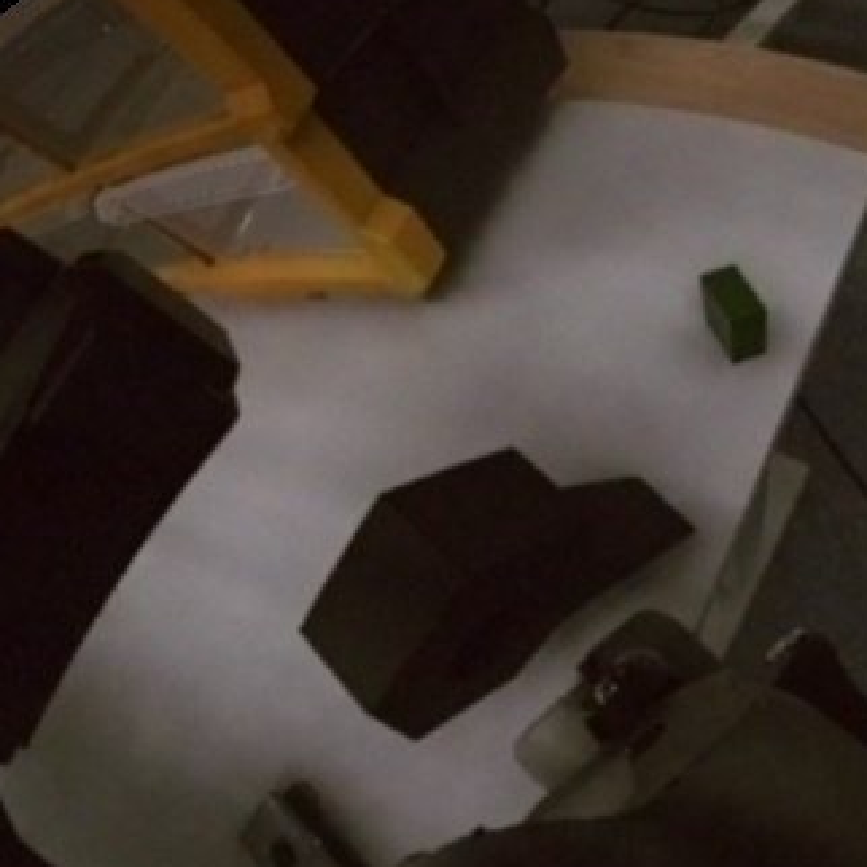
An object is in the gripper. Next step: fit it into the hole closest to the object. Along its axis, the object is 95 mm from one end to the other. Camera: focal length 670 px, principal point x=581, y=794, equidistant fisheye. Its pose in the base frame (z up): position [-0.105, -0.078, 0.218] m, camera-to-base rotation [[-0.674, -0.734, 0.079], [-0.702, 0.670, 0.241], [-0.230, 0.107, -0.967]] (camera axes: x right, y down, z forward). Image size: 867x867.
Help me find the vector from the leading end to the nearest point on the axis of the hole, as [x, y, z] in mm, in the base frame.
[0.0, -2.9, 2.2]

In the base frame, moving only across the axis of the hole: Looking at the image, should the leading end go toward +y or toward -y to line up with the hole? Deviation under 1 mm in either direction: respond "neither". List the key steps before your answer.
Move to the right ≈ 2.5 mm, along [0.00, -0.98, -0.19]
Move further from the camera ≈ -2.7 mm, along [0.00, 0.19, -0.98]
y: 2.5 × -0.98 + -2.7 × 0.19 = -3.0 mm
So: -y

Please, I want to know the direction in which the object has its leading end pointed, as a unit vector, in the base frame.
[0.98, -0.03, 0.22]

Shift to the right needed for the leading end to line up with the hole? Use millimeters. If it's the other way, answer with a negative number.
2.5

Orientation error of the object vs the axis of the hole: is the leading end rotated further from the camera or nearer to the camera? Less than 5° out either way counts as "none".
Nearer
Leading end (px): x=547, y=710
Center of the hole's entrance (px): x=495, y=639
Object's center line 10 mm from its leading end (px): x=576, y=740
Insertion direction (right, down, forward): [-0.67, -0.73, 0.08]
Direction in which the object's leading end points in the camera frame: [-0.68, -0.72, -0.14]
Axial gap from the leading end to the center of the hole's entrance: 21.2 mm
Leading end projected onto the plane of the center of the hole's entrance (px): x=490, y=649
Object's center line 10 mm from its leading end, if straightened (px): x=575, y=740
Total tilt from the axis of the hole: 13°
